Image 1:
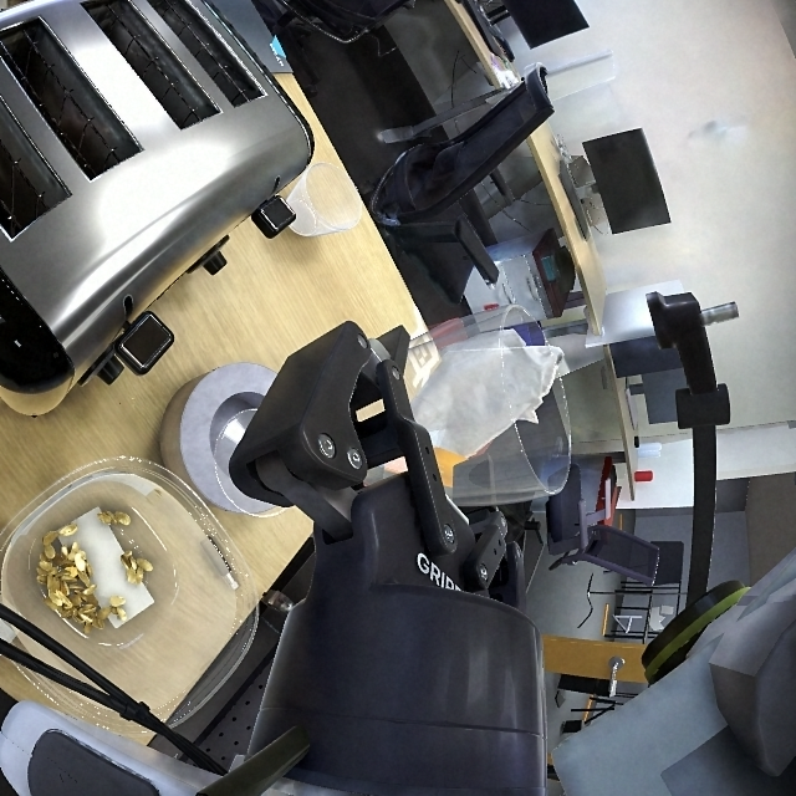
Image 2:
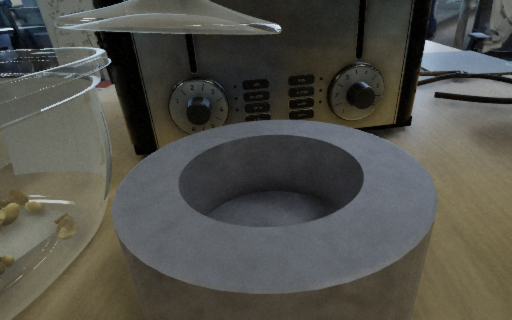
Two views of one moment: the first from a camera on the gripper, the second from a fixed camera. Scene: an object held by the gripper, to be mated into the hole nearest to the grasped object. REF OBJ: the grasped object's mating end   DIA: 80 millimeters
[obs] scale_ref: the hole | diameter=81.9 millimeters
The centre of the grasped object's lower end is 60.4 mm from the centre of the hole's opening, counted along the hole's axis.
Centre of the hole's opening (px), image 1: (251, 437)
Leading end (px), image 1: (262, 462)
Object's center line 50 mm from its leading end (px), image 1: (303, 454)
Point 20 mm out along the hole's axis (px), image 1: (262, 437)
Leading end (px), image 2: (176, 30)
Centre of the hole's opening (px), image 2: (269, 169)
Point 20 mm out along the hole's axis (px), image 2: (267, 128)
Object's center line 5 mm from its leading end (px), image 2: (175, 16)
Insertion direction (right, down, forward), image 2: [0.06, 0.89, 0.45]
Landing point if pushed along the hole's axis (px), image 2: (199, 169)
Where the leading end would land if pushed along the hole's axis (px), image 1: (226, 461)
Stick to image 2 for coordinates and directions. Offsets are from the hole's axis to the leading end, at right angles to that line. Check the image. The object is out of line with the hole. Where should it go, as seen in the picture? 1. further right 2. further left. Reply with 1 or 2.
1
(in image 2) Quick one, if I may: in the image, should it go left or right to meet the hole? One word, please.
right
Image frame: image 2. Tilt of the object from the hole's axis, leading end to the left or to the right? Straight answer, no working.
Left
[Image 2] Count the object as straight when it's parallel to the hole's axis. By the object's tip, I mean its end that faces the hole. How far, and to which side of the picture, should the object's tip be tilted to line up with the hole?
6° to the right
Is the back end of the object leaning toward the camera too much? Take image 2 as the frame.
No
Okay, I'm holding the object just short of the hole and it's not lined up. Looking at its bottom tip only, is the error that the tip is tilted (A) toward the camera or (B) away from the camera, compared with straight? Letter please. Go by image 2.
A
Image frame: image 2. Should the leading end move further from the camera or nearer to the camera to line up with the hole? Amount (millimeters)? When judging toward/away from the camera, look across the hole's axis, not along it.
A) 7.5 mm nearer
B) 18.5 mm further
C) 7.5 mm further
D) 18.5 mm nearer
A
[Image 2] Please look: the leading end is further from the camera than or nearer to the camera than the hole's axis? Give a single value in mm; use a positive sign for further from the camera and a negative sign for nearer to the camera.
7.5
